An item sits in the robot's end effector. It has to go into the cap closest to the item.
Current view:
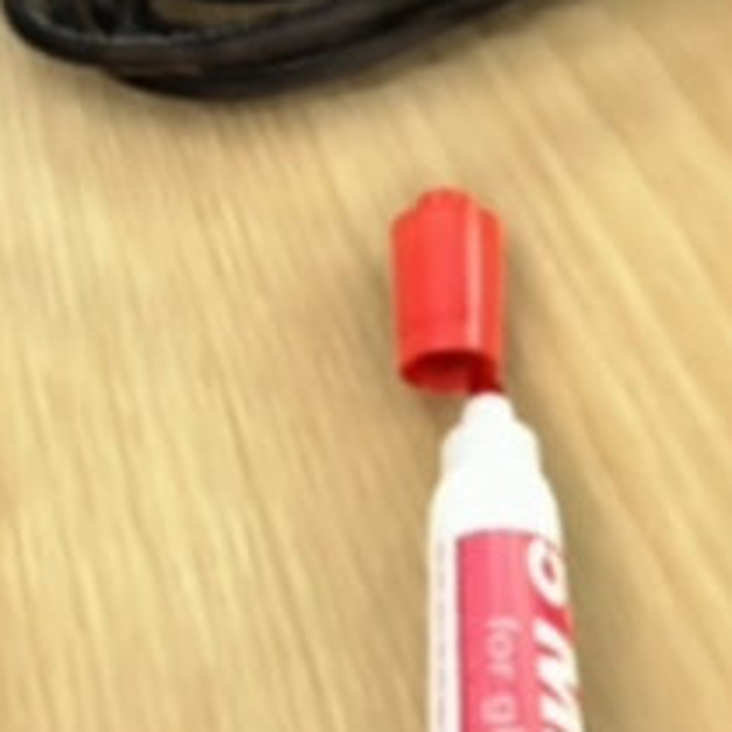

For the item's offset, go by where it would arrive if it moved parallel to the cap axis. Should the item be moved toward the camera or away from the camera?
away from the camera
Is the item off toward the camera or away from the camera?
toward the camera
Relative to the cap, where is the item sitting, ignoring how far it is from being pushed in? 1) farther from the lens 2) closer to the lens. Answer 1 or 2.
2
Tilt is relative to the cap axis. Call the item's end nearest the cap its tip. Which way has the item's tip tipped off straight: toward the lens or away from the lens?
Away from the lens, by 16°.
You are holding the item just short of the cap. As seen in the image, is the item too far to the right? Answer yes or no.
Yes
